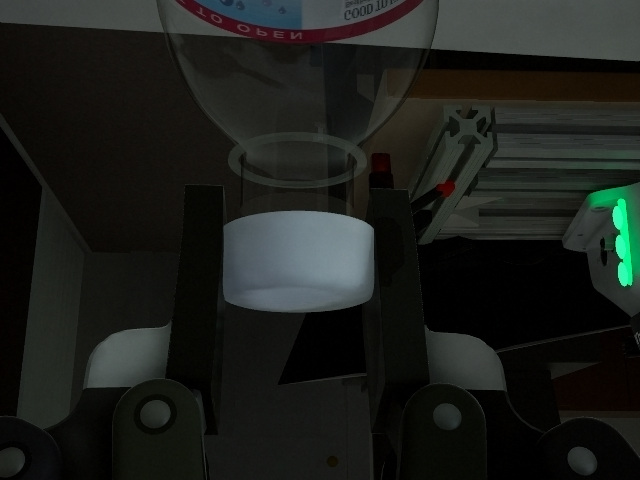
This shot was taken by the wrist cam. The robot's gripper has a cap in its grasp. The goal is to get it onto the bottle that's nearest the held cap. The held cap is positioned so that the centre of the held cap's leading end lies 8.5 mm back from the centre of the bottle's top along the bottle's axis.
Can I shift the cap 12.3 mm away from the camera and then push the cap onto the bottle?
Yes. It's already straight, so go ahead.
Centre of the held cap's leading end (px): (297, 234)
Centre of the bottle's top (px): (297, 211)
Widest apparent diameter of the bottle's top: 114 px
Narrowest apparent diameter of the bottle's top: 37 px
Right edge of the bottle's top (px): (354, 212)
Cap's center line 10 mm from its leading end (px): (297, 289)
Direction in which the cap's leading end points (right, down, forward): [-0.01, -0.96, 0.28]
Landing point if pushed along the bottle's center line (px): (297, 190)
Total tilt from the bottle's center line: 1°
